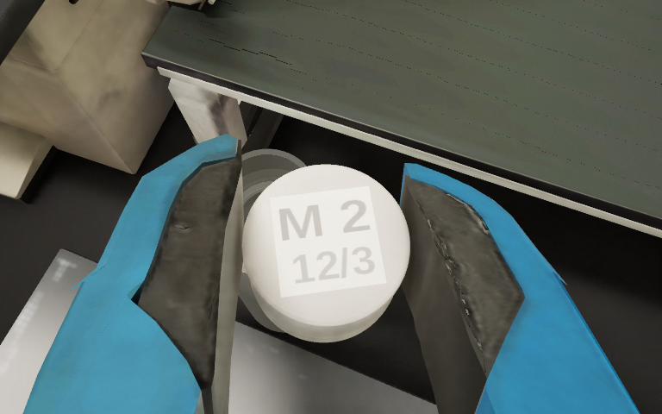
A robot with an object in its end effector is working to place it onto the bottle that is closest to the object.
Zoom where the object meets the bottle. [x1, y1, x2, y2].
[120, 34, 500, 414]
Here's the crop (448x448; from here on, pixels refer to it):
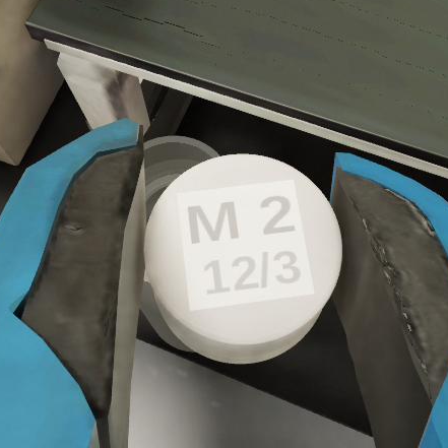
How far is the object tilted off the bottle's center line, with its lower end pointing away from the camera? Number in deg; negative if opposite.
1
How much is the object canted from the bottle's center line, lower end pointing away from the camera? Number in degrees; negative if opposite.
1
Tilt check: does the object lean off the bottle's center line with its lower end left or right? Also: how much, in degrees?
0°
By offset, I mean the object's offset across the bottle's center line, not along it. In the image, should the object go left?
Yes
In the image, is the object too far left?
No
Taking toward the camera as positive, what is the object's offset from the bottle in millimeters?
31.9 mm
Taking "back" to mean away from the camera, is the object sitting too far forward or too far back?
too far forward
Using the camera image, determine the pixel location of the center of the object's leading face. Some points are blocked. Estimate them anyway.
(240, 275)
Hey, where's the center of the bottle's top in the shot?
(172, 190)
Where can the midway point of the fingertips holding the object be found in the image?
(240, 178)
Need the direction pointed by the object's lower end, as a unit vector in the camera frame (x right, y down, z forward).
[-0.04, 0.35, 0.94]
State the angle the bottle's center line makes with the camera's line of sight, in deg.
23°
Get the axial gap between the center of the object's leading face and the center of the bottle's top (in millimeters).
19.4 mm
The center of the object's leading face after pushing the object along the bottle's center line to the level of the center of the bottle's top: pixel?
(238, 292)
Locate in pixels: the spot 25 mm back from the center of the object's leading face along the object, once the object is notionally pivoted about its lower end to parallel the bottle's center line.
(243, 244)
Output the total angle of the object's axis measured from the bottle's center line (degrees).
1°
